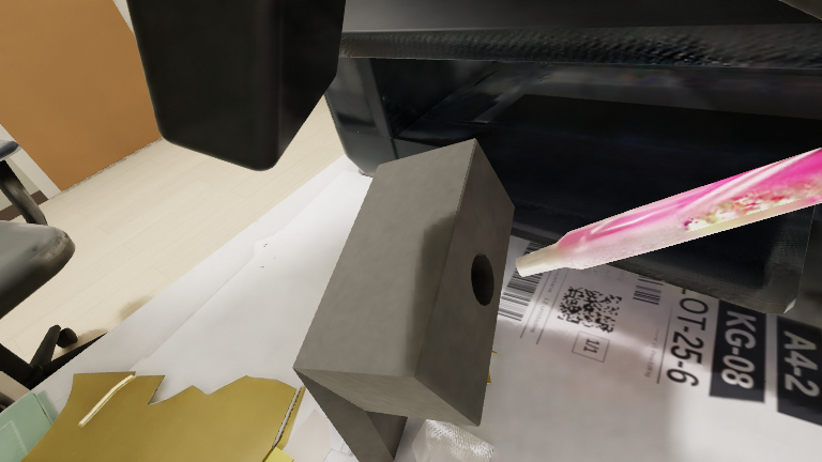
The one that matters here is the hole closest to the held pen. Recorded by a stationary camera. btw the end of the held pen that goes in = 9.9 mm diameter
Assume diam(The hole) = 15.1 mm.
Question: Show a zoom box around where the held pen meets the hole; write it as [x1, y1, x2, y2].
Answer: [400, 120, 680, 400]
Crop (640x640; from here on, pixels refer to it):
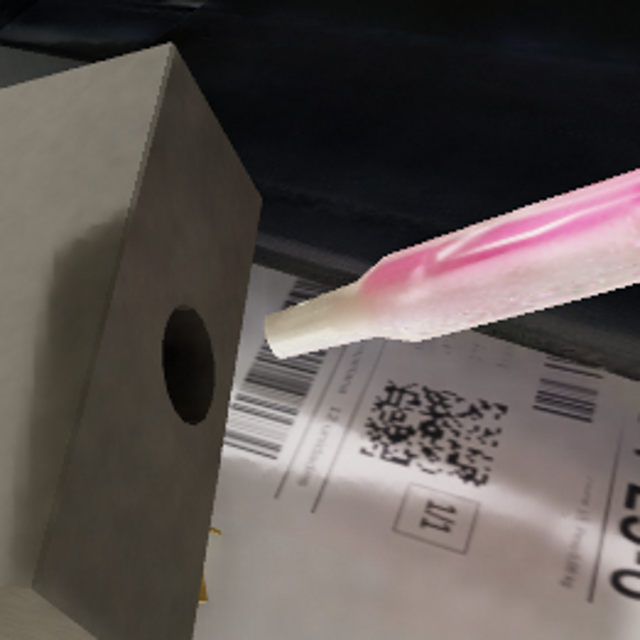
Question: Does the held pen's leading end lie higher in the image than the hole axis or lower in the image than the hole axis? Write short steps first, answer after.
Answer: Leading end at (275, 336), hole at (189, 364)
Gap along the axis ≈ 12.7 mm
Pushed straight in, it lands at (176, 344)
Its miss has a component of 20.4 px up in the image
Scale that way ≈ 7.99 px/mm
Offset = 20.4 / 7.99 = 2.6 mm
So: higher
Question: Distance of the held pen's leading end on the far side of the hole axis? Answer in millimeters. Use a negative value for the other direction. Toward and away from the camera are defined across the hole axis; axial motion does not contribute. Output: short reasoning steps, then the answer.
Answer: Leading end at (275, 336), hole at (189, 364)
Gap along the axis ≈ 12.7 mm
Pushed straight in, it lands at (176, 344)
Its miss has a component of 11.0 px towards the camera
Scale that way ≈ 3.45 px/mm
Offset = 11.0 / 3.45 = 3.2 mm
So: -3.2
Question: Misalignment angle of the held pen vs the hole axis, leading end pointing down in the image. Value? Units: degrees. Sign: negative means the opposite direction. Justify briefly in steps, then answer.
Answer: Leading end at (275, 336)
30 mm back along its center line: (547, 253)
If it were straight, that would be at (564, 313)
The difference has a component of 60.1 px up in the image
At about 10.01 px/mm, that's 60.1 / 10.01 = 6.0 mm
Its tail end leans asin(6.0 / 30) = 12° that way, so its leading end points down in the image
So: +12
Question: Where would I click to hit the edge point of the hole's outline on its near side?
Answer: (162, 367)
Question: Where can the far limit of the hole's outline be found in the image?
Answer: (214, 362)
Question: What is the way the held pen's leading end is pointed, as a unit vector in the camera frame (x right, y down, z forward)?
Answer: [-0.76, 0.33, 0.56]
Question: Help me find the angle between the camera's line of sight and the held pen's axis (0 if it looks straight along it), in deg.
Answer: 68
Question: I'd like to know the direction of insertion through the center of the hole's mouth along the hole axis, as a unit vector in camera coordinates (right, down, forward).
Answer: [-0.82, 0.13, 0.56]
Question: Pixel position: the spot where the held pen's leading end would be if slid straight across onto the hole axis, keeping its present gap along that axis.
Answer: (286, 357)
